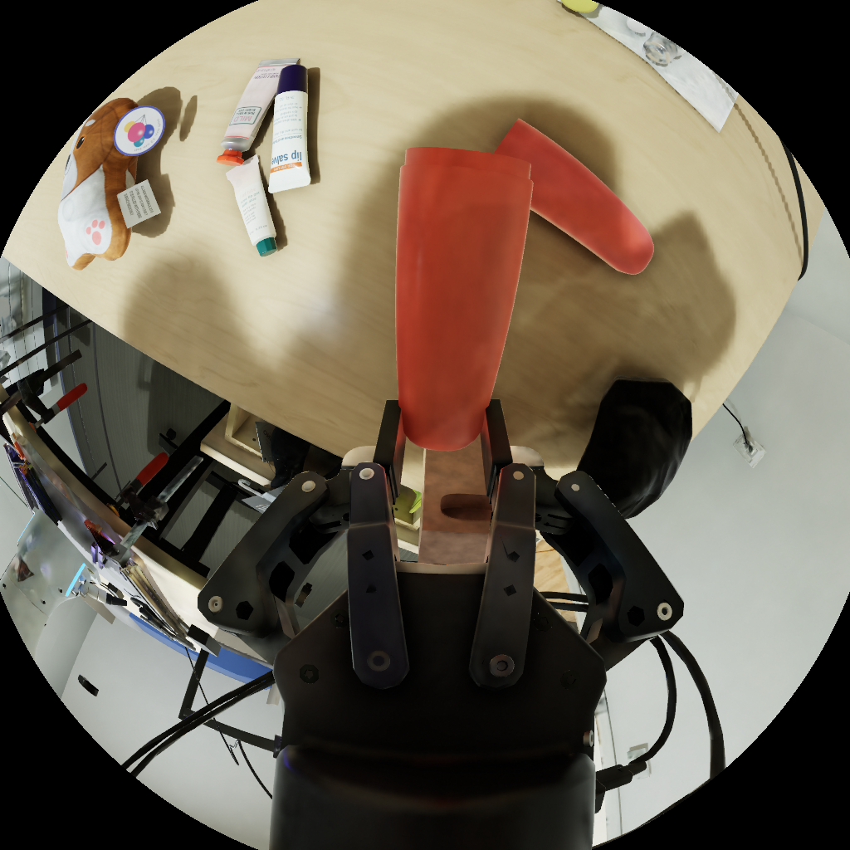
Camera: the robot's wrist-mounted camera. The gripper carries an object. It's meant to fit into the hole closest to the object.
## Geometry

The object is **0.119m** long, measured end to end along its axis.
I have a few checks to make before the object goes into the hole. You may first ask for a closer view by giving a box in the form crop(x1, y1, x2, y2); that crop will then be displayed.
crop(240, 130, 650, 540)
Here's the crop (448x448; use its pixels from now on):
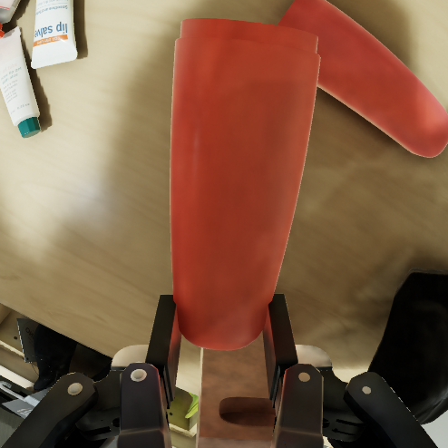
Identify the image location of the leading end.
[217, 344]
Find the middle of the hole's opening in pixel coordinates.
[257, 411]
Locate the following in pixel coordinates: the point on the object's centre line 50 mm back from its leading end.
[230, 232]
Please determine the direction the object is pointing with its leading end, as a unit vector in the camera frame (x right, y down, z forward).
[-0.06, 0.80, 0.60]
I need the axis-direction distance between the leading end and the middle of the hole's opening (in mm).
27.9 mm
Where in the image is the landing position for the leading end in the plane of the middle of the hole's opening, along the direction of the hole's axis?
[210, 391]
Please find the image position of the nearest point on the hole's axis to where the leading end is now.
[269, 364]
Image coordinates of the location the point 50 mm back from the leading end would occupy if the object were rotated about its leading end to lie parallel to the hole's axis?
[232, 229]
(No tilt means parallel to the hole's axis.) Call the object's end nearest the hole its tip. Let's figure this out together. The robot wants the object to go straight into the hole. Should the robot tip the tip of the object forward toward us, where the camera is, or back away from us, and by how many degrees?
Forward toward us, 4 degrees.
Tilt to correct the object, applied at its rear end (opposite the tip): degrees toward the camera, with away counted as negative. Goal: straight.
-4°
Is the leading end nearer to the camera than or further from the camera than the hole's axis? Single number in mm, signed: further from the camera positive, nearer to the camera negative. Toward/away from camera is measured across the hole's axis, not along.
7.1
